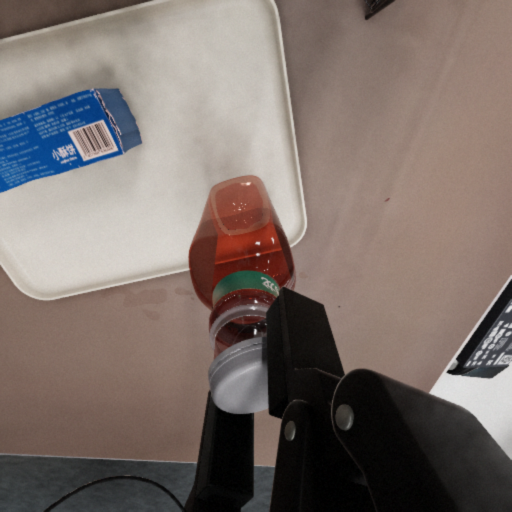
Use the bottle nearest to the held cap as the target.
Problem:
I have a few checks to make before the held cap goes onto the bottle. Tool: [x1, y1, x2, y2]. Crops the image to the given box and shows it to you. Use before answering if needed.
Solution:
[180, 260, 330, 410]
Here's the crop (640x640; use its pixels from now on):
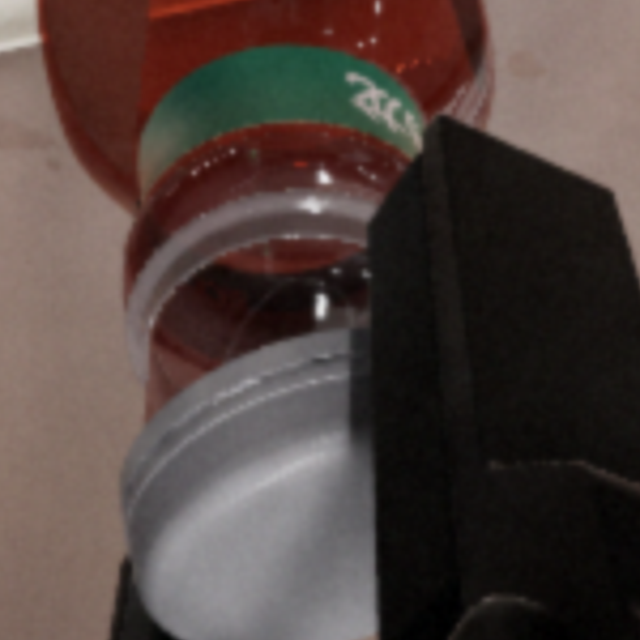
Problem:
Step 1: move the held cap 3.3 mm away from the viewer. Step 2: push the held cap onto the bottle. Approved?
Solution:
No. Tilt the held cap's back end 10° to the left and 10° toward the viewer, pivoting on its leading end. Then make that move, and push it straight on.
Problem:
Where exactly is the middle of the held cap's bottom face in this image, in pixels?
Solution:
[310, 452]
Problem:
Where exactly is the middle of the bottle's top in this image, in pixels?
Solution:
[303, 423]
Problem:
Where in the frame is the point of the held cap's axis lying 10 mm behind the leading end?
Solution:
[334, 540]
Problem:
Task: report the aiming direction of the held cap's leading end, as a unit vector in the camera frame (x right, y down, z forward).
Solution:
[-0.25, -0.58, 0.77]
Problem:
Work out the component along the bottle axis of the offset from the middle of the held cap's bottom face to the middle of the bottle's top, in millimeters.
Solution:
7.1
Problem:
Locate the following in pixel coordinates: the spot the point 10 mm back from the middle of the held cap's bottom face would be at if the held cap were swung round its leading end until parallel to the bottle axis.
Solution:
[316, 533]
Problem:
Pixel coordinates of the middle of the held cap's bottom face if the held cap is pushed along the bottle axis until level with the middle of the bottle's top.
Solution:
[306, 401]
